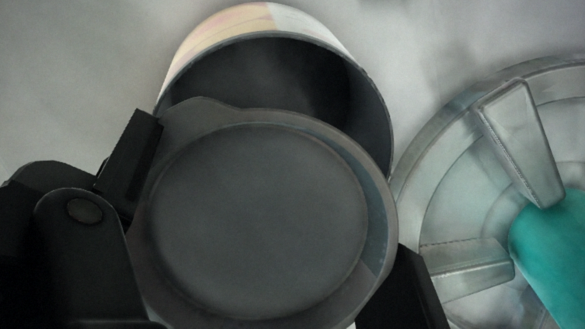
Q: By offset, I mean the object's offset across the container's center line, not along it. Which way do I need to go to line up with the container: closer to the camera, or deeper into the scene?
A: Closer to the camera.

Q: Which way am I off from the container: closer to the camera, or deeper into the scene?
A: Deeper into the scene.

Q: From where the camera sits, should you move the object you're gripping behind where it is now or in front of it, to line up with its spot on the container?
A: In front

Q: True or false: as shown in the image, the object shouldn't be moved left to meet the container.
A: True
